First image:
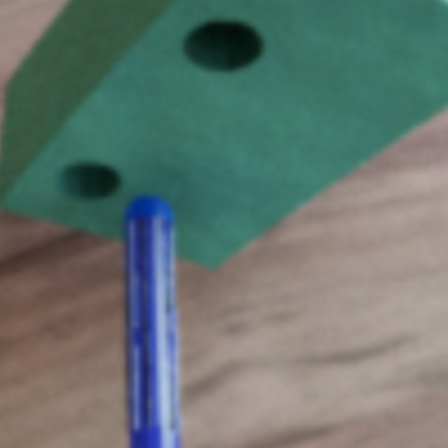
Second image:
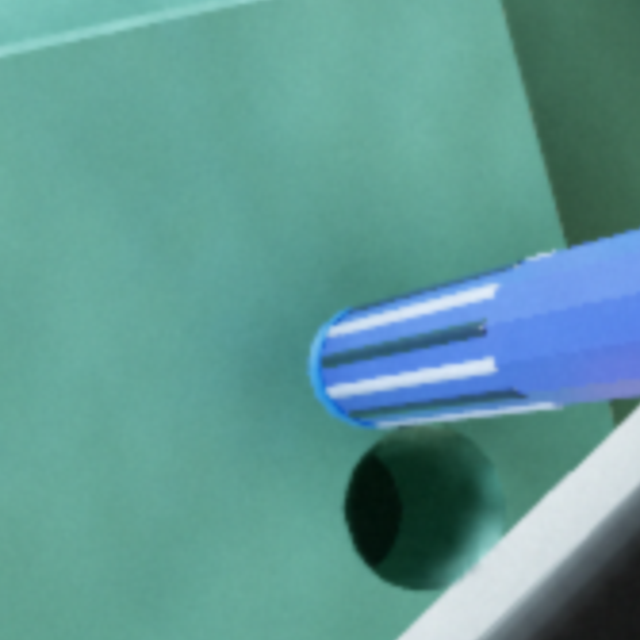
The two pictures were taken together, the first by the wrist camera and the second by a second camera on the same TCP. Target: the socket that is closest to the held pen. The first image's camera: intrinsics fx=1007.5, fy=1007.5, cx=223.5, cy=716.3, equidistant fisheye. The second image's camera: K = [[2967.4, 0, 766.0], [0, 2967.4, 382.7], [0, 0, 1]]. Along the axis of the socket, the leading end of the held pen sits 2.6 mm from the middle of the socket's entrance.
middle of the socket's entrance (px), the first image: (87, 181)
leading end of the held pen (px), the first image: (147, 205)
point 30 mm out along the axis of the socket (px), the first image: (81, 367)
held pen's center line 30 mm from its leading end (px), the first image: (152, 388)
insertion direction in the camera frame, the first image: [-0.02, -1.00, 0.08]
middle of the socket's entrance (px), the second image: (425, 508)
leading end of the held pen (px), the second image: (363, 367)
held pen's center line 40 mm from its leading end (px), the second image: (579, 325)
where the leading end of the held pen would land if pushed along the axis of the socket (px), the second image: (351, 370)
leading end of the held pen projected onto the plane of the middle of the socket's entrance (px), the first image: (147, 190)
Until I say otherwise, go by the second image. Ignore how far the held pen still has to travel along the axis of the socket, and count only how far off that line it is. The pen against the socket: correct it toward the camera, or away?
away
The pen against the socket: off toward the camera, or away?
toward the camera
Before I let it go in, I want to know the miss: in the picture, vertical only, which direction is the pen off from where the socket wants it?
Up
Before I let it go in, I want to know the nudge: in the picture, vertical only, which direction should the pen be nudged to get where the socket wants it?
Down
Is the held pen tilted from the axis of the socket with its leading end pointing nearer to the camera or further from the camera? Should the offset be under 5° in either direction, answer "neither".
neither
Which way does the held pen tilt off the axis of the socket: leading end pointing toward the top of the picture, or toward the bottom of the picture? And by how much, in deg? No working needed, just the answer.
0°
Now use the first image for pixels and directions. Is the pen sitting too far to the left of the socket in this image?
No
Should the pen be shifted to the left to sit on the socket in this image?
Yes
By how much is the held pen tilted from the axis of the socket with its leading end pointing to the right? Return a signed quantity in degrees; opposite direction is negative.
-1
